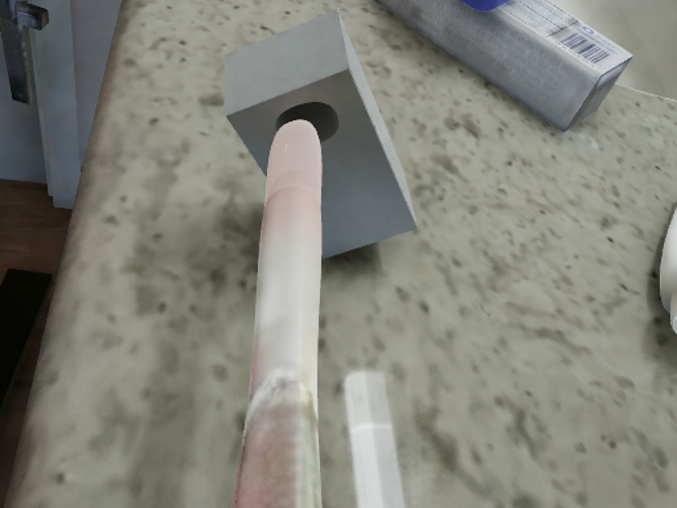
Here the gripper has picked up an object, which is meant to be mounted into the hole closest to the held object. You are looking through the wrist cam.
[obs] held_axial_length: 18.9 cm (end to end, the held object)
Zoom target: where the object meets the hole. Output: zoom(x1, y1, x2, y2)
zoom(180, 60, 400, 280)
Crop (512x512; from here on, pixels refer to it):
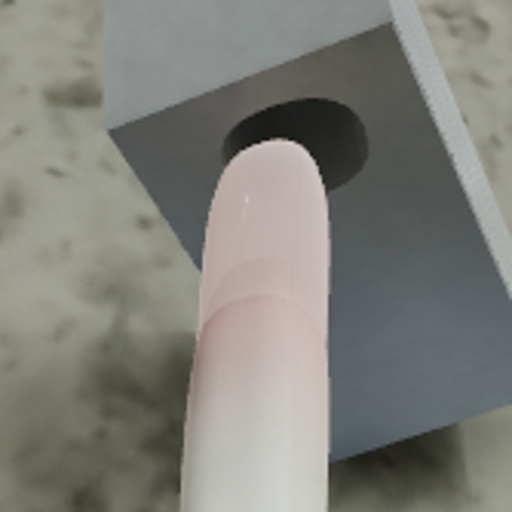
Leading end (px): x=271, y=159
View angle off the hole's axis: 39 degrees
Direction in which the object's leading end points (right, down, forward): [-0.01, -0.72, 0.69]
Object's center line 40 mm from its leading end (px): x=255, y=442
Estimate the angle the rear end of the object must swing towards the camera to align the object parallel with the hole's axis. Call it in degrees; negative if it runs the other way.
-5
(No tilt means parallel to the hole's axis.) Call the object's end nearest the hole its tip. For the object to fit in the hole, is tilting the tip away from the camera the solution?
No
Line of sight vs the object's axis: 35 degrees
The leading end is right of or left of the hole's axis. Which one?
Left
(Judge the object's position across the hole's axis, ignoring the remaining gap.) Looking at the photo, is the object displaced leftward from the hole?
Yes
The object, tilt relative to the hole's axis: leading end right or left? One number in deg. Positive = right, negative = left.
5
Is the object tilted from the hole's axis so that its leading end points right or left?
Right
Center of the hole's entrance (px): x=295, y=152
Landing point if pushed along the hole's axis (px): x=271, y=154
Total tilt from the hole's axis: 7 degrees
